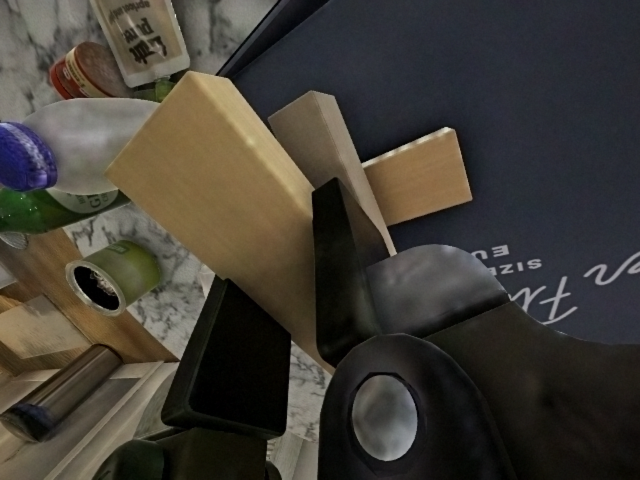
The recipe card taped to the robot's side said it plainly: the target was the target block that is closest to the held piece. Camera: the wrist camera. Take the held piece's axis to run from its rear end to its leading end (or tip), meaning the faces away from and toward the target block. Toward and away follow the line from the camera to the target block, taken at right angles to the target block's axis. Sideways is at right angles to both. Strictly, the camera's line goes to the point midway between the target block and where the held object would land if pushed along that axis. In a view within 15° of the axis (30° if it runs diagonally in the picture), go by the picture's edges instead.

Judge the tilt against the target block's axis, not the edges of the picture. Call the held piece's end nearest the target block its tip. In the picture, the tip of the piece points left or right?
left
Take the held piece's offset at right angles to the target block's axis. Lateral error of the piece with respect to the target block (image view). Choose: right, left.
Left
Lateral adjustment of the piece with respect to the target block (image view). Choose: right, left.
Right
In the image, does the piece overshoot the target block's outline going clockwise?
No.
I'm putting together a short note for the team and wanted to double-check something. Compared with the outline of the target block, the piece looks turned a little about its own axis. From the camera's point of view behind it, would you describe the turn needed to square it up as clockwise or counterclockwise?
Clockwise
